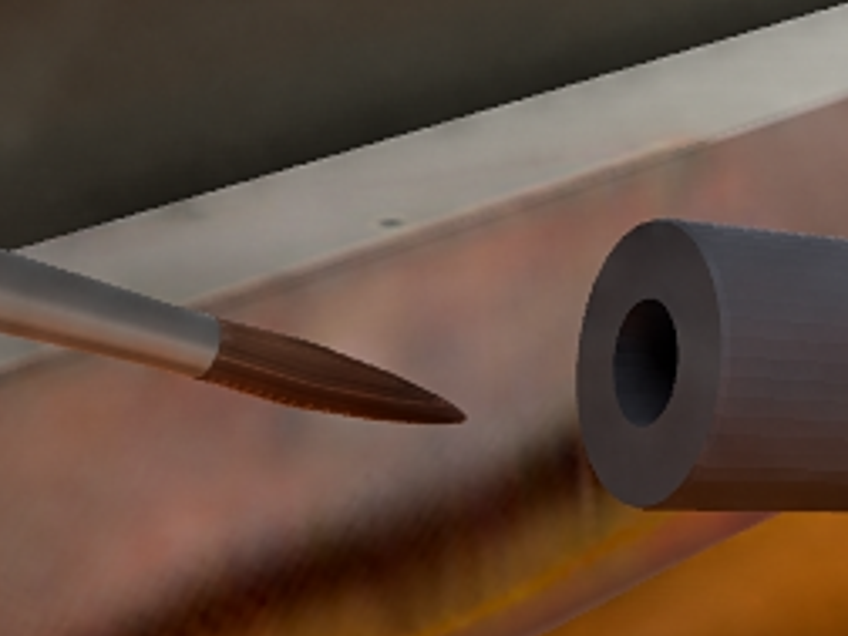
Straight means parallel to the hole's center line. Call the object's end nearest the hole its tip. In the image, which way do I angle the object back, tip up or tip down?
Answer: Tip up
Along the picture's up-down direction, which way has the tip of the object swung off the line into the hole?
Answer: Downward
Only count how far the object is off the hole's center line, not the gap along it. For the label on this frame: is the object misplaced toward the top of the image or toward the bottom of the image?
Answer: Bottom
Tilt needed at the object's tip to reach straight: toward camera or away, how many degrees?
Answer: Toward, 7°
